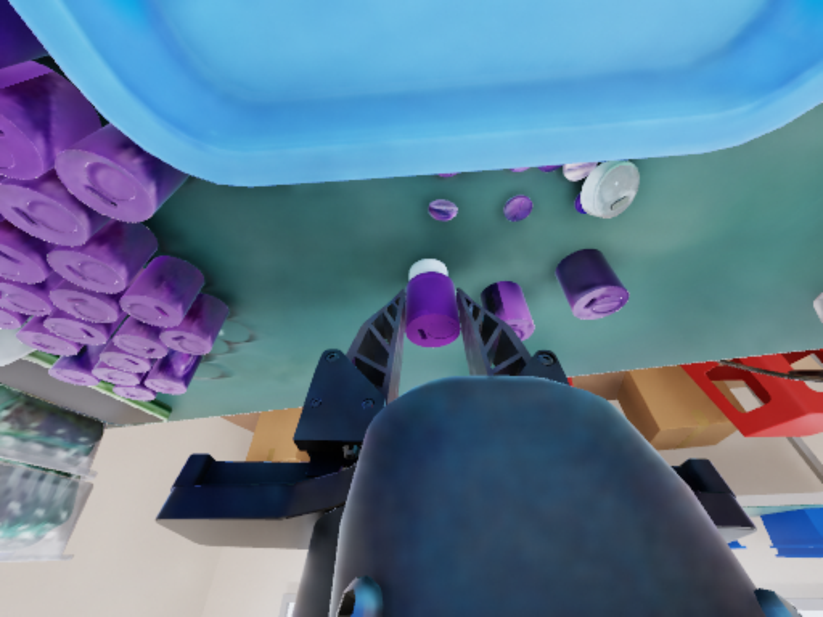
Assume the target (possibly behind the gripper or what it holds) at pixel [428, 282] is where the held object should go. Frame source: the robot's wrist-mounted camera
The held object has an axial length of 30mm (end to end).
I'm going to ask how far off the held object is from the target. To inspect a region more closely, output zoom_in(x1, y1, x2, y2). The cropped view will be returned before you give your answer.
zoom_in(320, 200, 490, 370)
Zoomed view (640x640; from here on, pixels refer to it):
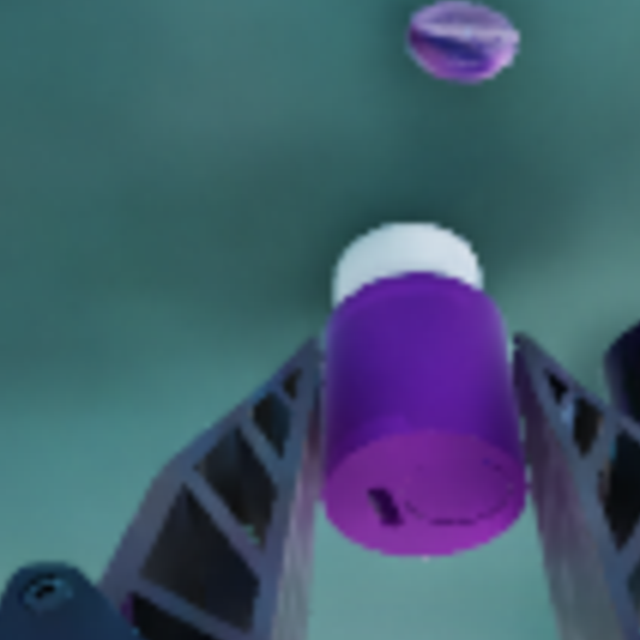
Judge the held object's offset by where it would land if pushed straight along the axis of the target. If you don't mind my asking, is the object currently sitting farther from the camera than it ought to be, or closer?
closer
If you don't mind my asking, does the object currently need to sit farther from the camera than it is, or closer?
farther
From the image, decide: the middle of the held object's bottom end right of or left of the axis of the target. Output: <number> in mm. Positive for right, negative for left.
0
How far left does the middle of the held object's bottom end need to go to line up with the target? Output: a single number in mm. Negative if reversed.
0
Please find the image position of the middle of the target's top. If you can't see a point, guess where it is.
(409, 311)
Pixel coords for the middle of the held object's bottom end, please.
(414, 339)
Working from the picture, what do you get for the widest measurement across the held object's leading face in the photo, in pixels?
182
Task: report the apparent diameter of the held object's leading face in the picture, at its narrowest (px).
130
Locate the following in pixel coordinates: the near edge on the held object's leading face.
(409, 270)
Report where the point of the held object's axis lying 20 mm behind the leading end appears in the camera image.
(421, 441)
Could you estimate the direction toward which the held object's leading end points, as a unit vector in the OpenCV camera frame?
[-0.01, -0.74, 0.67]
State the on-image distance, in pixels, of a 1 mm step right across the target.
6.4
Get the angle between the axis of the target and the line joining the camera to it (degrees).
45
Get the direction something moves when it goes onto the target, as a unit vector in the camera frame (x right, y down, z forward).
[-0.01, -0.77, 0.64]
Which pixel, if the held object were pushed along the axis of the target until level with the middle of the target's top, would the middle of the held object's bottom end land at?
(411, 300)
